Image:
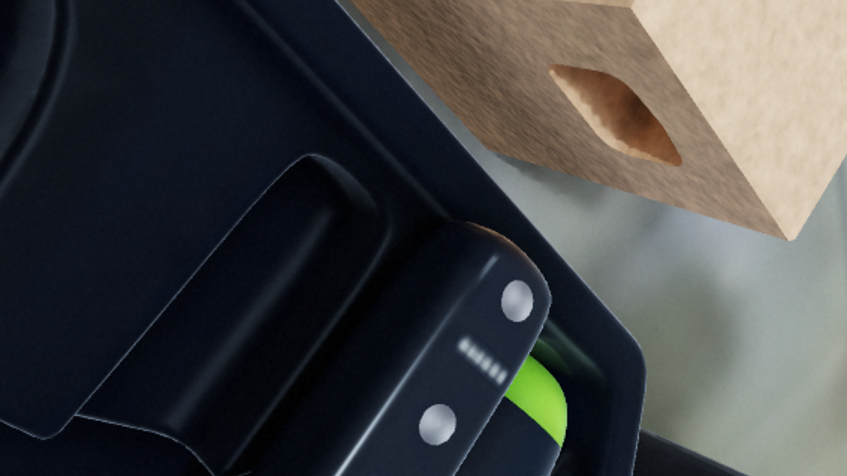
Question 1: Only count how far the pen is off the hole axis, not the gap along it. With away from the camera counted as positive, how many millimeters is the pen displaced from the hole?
-2.5 mm

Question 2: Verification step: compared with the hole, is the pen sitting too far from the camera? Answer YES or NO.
NO

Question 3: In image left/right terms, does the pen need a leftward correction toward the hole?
No
